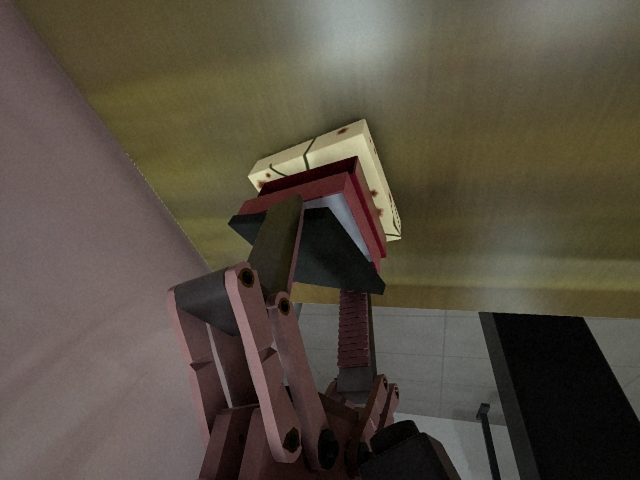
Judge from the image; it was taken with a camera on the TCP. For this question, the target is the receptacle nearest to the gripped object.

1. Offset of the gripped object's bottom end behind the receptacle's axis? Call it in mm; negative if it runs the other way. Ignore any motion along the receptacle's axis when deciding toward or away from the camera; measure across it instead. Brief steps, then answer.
Leading end at (309, 249), receptacle at (309, 246)
Gap along the axis ≈ 17.4 mm
Pushed straight in, it lands at (314, 231)
Its miss has a component of 16.1 px toward the viewer
Scale that way ≈ 0.93 px/mm
Offset = 16.1 / 0.93 = 17.3 mm
So: -17.3
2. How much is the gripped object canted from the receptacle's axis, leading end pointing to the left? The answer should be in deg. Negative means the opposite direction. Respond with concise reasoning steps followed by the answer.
Leading end at (309, 249)
10 mm back along its center line: (303, 262)
If it were straight, that would be at (306, 261)
The difference has a component of 2.6 px to the left
At about 1.57 px/mm, that's 2.6 / 1.57 = 1.7 mm
Its tail end leans asin(1.7 / 10) = 10° that way, so its leading end points to the right
So: -10
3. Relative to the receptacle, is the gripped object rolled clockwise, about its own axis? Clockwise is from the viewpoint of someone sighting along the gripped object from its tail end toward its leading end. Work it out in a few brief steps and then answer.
Across its leading end, its midline runs from (272, 211) to (336, 278)
Matched to the receptacle, that would run from (277, 210) to (332, 278)
So it's rolled about 5° anticlockwise
So: No
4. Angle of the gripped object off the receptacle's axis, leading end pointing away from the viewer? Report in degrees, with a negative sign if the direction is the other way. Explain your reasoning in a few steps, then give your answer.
Leading end at (309, 249)
10 mm back along its center line: (303, 262)
If it were straight, that would be at (306, 261)
The difference has a component of 2.6 px away from the viewer
At about 0.96 px/mm, that's 2.6 / 0.96 = 2.7 mm
Its tail end leans asin(2.7 / 10) = 16° that way, so its leading end points toward the viewer
So: -16
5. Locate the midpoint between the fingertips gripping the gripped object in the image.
(327, 238)
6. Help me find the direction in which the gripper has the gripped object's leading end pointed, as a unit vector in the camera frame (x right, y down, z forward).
[0.38, -0.81, 0.45]
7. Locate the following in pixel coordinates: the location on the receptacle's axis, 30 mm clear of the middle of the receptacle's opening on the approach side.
(301, 279)
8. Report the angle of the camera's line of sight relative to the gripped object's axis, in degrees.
66°
